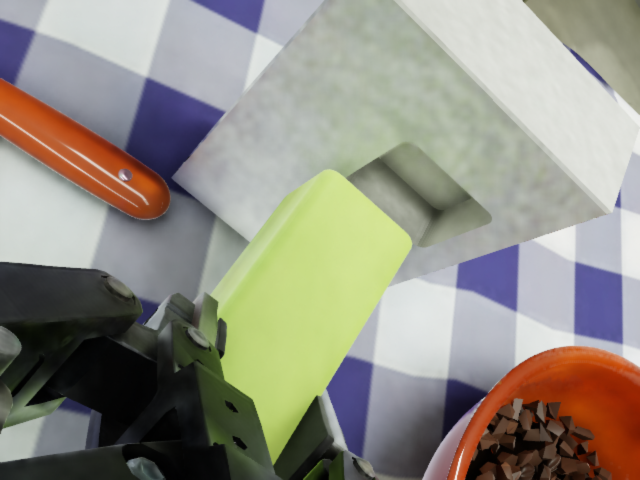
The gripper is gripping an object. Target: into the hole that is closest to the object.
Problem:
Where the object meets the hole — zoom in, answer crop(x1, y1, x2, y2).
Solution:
crop(200, 40, 590, 430)
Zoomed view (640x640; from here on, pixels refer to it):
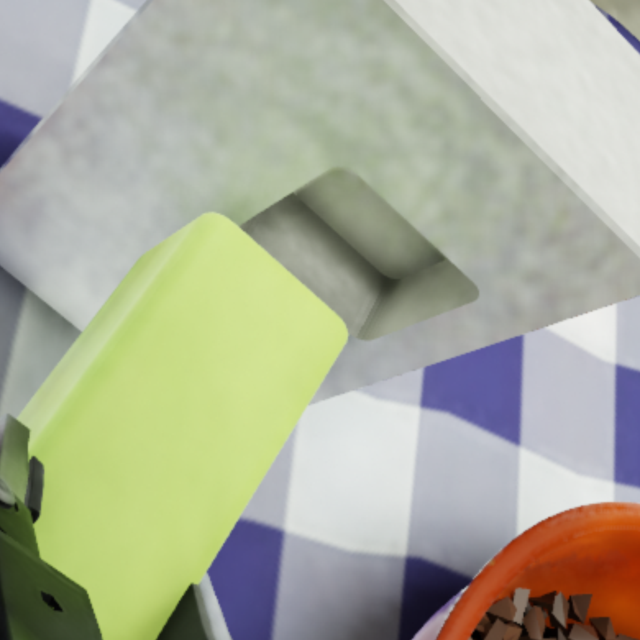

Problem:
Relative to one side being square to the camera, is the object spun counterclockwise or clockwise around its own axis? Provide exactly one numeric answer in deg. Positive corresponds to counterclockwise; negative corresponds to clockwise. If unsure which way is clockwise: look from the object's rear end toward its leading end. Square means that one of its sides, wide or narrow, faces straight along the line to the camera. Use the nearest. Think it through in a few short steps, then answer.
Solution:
Across its leading end, its midline runs from (178, 228) to (310, 344)
Square to the camera, that would run from (171, 236) to (319, 338)
So it's rolled about 14° clockwise
=> -14

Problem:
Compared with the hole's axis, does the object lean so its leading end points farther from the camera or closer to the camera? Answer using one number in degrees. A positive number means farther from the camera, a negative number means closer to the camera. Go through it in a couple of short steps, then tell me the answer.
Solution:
Leading end at (245, 287)
50 mm back along its center line: (89, 513)
If it were straight, that would be at (107, 515)
The difference has a component of 8.8 px farther from the camera
At about 2.03 px/mm, that's 8.8 / 2.03 = 4.3 mm
Its rear end leans asin(4.3 / 50) = 5° that way, so its leading end points closer to the camera
=> -5

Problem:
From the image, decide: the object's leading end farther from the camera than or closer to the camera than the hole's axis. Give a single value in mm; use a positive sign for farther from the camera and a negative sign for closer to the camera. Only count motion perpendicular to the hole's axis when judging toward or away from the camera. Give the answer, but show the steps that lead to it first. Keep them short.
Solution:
Leading end at (245, 287), hole at (353, 261)
Gap along the axis ≈ 9.5 mm
Pushed straight in, it lands at (267, 250)
Its miss has a component of 32.2 px farther from the camera
Scale that way ≈ 3.27 px/mm
Offset = 32.2 / 3.27 = 9.8 mm
=> 9.8

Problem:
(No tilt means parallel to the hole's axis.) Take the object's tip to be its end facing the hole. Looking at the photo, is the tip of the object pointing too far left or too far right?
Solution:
It's pointing too far right.

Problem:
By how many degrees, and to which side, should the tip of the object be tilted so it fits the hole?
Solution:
3° to the left
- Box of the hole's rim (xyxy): [231, 159, 487, 344]
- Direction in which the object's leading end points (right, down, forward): [0.52, -0.75, 0.41]
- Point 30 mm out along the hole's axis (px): (281, 392)
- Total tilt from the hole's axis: 6°
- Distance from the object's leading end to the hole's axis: 17.4 mm
